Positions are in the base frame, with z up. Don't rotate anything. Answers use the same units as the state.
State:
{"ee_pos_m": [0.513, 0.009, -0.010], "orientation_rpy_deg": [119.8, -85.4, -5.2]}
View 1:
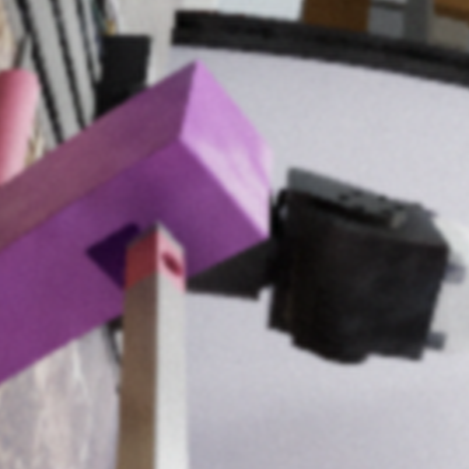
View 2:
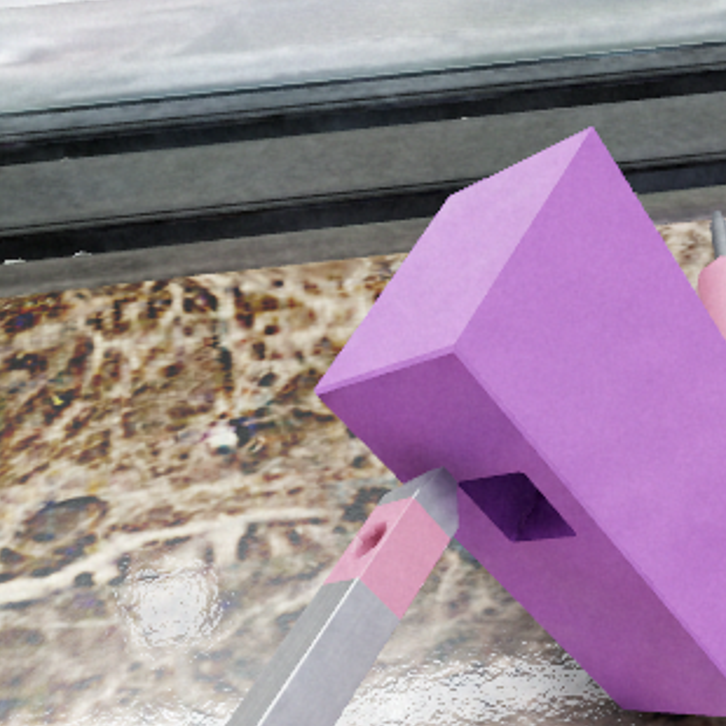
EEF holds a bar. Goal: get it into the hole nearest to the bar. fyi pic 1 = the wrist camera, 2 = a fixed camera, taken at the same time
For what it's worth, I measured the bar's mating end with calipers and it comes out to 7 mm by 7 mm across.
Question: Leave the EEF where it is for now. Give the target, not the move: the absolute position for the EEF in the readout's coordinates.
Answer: [0.513, 0.009, -0.010]
